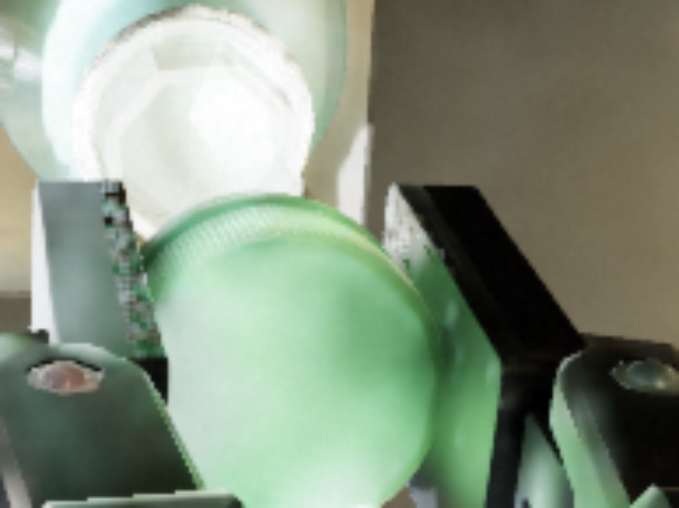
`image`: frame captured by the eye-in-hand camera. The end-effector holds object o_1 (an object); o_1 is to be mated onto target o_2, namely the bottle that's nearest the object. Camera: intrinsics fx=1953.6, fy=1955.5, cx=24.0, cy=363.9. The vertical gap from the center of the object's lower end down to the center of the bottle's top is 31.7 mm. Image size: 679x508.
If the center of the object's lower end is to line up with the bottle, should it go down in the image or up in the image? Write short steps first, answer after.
Leading end at (251, 330), bottle at (203, 163)
Gap along the axis ≈ 31.7 mm
Pushed straight on, it lands at (221, 234)
Its miss has a component of 71.1 px down in the image
Scale that way ≈ 9.61 px/mm
Offset = 71.1 / 9.61 = 7.4 mm
Answer: Up

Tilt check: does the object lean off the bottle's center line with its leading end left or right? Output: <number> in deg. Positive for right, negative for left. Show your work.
Leading end at (251, 330)
10 mm back along its center line: (271, 362)
If it were straight, that would be at (263, 367)
The difference has a component of 8.2 px right
At about 12.25 px/mm, that's 8.2 / 12.25 = 0.7 mm
Its back end leans asin(0.7 / 10) = 4° that way, so its leading end points left
Answer: -4

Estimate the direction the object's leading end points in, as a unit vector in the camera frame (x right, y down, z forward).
[-0.05, -0.28, 0.96]

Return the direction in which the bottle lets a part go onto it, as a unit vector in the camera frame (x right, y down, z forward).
[0.01, -0.32, 0.95]
